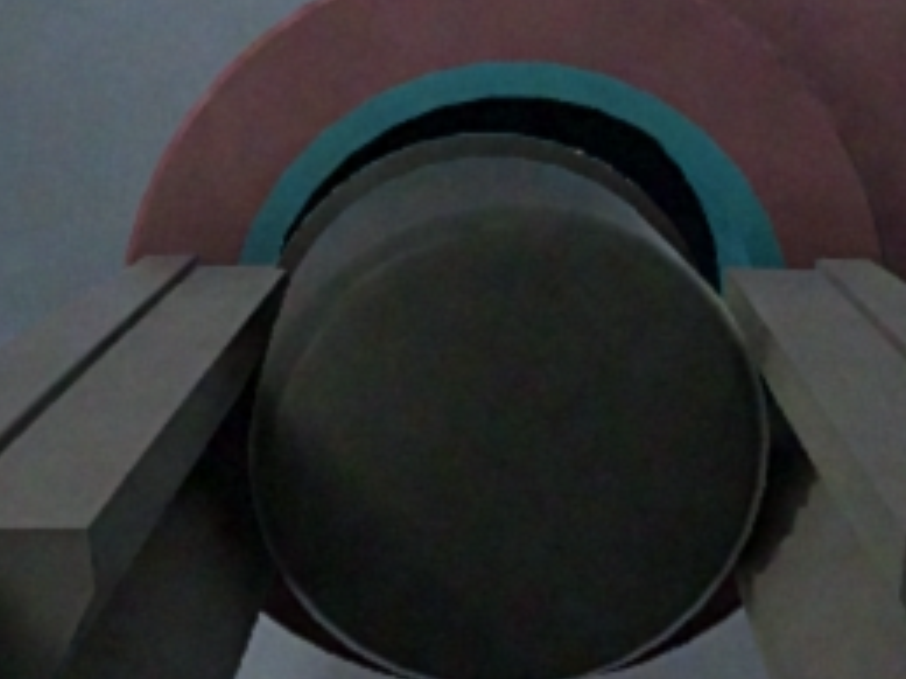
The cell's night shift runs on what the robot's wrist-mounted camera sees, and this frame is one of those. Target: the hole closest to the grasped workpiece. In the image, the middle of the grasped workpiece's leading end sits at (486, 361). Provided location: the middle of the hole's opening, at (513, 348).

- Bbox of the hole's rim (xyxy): [261, 96, 761, 577]
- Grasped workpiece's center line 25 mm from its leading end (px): (513, 469)
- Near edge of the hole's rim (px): (452, 102)
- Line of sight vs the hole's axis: 17 degrees
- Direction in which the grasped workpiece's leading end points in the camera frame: [-0.09, -0.42, 0.90]
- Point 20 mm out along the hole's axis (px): (536, 428)
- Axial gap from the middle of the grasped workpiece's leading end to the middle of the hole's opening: 0.9 mm
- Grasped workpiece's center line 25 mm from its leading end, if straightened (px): (509, 470)
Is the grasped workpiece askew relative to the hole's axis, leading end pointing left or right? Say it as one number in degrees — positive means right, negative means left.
-1
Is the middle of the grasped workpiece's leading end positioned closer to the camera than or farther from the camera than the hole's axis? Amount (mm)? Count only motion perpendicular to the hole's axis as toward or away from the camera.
Farther, 0.2 mm
